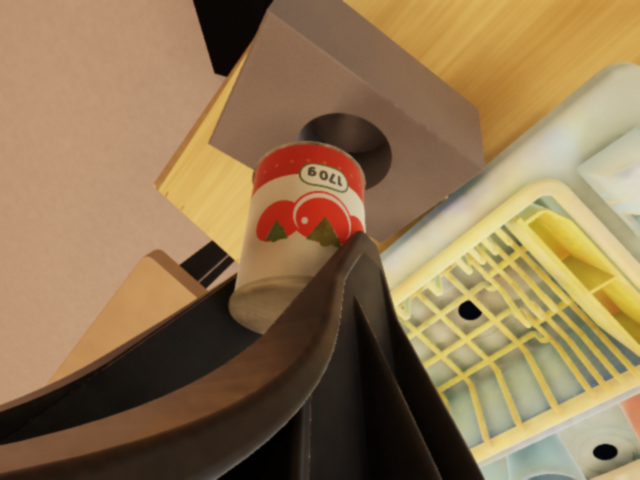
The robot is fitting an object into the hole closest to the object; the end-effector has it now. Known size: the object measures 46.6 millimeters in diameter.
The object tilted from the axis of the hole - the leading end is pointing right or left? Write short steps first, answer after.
Leading end at (308, 185)
30 mm back along its center line: (305, 245)
If it were straight, that would be at (291, 241)
The difference has a component of 14.7 px right
At about 2.73 px/mm, that's 14.7 / 2.73 = 5.4 mm
Its tail end leans asin(5.4 / 30) = 10° that way, so its leading end points left
=> Left
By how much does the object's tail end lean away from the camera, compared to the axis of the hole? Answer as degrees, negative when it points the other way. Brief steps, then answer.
If it were straight, the object would be seen about 45° from end-on
It's seen about 47° from end-on
Its tail end leans 47 - 45 = 2° away from the camera, so its leading end points toward the camera
=> +2
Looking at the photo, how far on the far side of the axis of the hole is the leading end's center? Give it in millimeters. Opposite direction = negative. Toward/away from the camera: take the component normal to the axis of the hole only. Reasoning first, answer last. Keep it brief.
Leading end at (308, 185), hole at (342, 156)
Gap along the axis ≈ 34.3 mm
Pushed straight in, it lands at (324, 136)
Its miss has a component of 14.7 px toward the camera
Scale that way ≈ 1.68 px/mm
Offset = 14.7 / 1.68 = 8.8 mm
=> -8.8
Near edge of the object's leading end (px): (319, 142)
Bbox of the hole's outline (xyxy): [294, 113, 391, 192]
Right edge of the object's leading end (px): (363, 193)
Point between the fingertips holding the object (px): (304, 256)
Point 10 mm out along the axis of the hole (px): (339, 170)
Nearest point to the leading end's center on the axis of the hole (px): (329, 206)
